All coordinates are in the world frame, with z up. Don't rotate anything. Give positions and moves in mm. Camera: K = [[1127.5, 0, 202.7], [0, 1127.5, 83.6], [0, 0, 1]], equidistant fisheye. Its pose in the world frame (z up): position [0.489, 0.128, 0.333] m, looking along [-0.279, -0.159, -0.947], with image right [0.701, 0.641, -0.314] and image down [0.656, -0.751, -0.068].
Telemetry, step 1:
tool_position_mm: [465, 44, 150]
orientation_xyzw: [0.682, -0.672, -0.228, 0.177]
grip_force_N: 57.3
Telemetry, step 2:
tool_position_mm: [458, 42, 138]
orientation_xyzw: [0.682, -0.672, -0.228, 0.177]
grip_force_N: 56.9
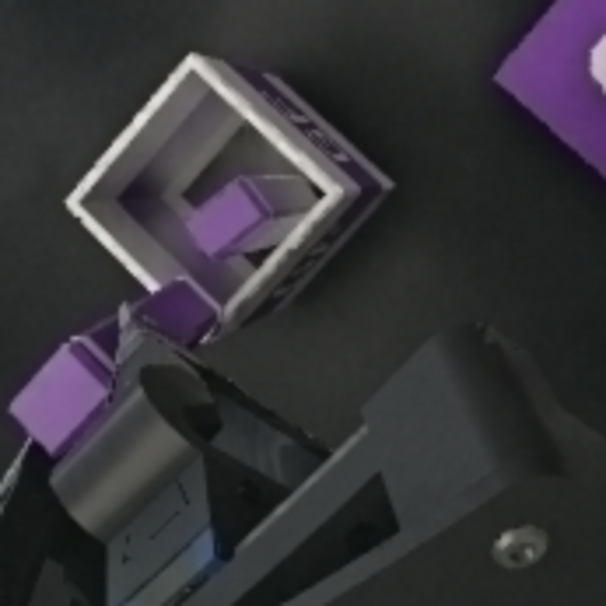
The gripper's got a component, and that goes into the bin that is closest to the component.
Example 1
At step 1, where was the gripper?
[465, 44, 150]
